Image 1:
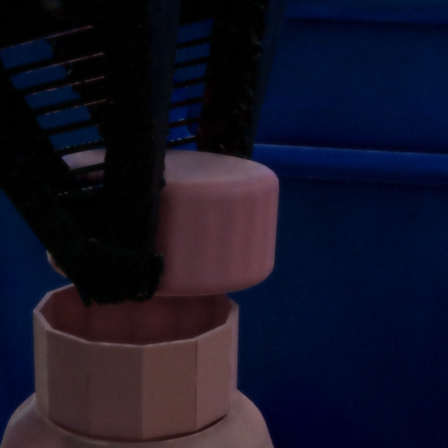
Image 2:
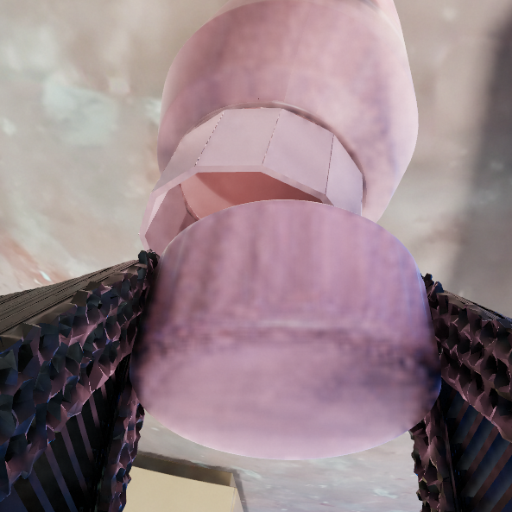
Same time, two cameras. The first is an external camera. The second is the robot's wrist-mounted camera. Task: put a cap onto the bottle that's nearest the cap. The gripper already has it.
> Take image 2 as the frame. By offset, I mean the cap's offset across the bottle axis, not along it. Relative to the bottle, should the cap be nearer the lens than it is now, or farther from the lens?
Nearer
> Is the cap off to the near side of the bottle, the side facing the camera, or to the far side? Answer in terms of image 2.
far
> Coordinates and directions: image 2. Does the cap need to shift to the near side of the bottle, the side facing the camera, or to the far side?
near
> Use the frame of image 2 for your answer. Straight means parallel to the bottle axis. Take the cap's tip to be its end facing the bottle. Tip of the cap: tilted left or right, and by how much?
Left by 6°
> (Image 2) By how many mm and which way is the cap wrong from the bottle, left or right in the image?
10 mm right
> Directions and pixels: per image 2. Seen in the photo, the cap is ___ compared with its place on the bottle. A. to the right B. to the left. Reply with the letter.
A
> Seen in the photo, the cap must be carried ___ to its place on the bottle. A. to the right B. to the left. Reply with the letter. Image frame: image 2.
B
